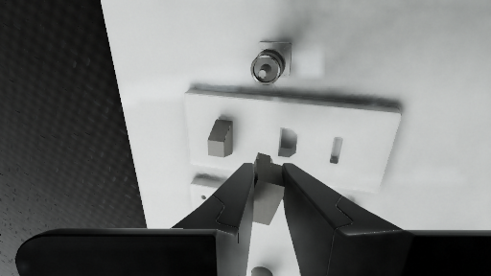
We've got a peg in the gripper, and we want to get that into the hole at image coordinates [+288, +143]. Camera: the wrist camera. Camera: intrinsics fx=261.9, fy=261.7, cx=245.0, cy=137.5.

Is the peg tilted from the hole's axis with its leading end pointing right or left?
left
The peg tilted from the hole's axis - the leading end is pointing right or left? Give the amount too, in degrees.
left, 14 degrees
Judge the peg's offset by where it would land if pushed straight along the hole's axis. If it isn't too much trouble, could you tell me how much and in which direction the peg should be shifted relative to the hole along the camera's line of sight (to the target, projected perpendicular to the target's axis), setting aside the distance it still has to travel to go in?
3.1 mm toward the camera
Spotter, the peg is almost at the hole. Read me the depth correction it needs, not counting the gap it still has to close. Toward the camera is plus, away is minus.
+3.1 mm
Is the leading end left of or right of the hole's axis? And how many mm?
left, 10.2 mm
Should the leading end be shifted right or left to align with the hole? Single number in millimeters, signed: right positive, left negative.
10.2
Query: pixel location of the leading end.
[260, 168]
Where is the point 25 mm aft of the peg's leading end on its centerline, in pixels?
[263, 202]
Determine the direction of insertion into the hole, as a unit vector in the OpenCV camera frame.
[0.24, -0.43, 0.87]
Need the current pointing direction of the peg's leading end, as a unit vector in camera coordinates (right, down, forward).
[0.00, -0.45, 0.89]
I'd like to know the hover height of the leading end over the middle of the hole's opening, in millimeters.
27.8 mm
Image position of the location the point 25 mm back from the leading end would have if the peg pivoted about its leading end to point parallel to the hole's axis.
[248, 201]
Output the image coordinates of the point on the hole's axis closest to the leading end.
[282, 169]
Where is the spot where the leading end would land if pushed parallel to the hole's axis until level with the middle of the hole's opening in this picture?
[269, 142]
